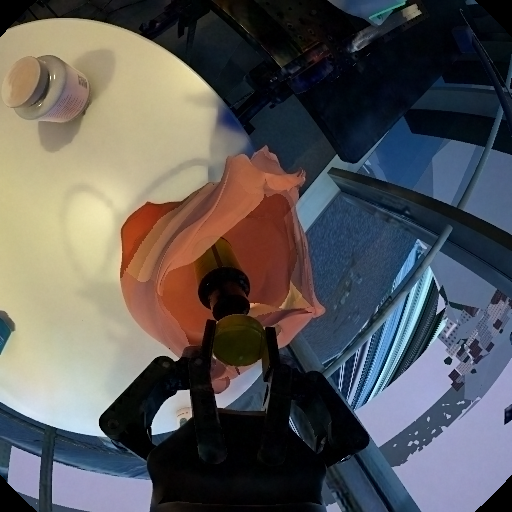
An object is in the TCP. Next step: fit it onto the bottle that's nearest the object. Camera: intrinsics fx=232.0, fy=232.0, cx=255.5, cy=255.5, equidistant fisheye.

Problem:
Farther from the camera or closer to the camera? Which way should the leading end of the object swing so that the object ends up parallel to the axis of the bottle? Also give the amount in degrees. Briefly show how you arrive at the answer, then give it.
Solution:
Leading end at [238, 334]
10 mm back along its center line: [238, 343]
If it were straight, that would be at [242, 344]
The difference has a component of 1.4 px closer to the camera
At about 0.83 px/mm, that's 1.4 / 0.83 = 1.7 mm
Its back end leans asin(1.7 / 10) = 10° that way, so its leading end points farther from the camera
Answer: 10° closer

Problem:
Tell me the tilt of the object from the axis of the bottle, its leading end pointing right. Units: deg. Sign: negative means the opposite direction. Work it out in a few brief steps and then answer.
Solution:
Leading end at [238, 334]
10 mm back along its center line: [238, 343]
If it were straight, that would be at [242, 344]
The difference has a component of 3.0 px left
At about 1.35 px/mm, that's 3.0 / 1.35 = 2.2 mm
Its back end leans asin(2.2 / 10) = 13° that way, so its leading end points right
Answer: +13

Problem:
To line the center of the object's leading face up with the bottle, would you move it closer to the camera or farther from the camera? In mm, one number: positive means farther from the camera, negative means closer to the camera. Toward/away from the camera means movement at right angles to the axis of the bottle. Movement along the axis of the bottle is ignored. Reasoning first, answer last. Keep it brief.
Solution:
Leading end at [238, 334], bottle at [231, 310]
Gap along the axis ≈ 24.8 mm
Pushed straight on, it lands at [231, 314]
Its miss has a component of 3.7 px farther from the camera
Scale that way ≈ 0.86 px/mm
Offset = 3.7 / 0.86 = 4.3 mm
Answer: -4.3
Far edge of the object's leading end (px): [244, 352]
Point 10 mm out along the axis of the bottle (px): [234, 317]
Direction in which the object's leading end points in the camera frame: [-0.06, -0.36, 0.93]
